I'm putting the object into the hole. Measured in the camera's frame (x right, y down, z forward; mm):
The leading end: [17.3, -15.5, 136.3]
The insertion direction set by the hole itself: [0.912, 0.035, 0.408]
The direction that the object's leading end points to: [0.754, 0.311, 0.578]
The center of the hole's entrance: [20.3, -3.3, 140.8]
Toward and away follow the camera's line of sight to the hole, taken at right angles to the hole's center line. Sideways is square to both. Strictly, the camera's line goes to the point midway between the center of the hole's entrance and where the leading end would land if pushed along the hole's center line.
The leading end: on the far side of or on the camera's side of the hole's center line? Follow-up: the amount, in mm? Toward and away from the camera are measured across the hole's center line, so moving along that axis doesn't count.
2 mm to the camera's side
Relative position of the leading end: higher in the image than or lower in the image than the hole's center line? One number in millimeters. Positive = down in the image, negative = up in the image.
-12
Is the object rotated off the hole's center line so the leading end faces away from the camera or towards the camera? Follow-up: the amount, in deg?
12° away
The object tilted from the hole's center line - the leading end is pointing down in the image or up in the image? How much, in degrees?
17° down
